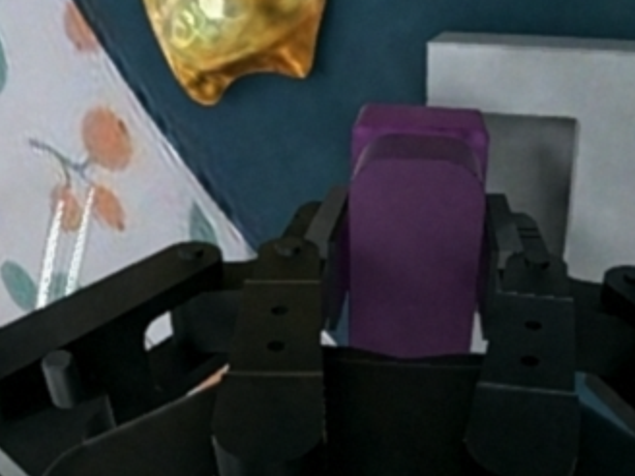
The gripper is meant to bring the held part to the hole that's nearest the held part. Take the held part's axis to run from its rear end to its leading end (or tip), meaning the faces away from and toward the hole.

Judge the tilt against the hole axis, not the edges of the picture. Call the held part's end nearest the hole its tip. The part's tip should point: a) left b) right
b

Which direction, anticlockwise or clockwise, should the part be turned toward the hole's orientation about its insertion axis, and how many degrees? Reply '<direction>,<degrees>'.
anticlockwise,2

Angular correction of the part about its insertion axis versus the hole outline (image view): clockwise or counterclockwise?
counterclockwise

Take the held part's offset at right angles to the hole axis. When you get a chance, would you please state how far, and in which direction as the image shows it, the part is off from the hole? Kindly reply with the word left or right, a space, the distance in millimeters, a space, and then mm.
left 26.3 mm

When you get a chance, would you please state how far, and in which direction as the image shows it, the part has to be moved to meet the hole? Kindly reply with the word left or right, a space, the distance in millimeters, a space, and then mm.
right 26.3 mm

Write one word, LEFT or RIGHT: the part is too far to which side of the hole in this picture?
LEFT
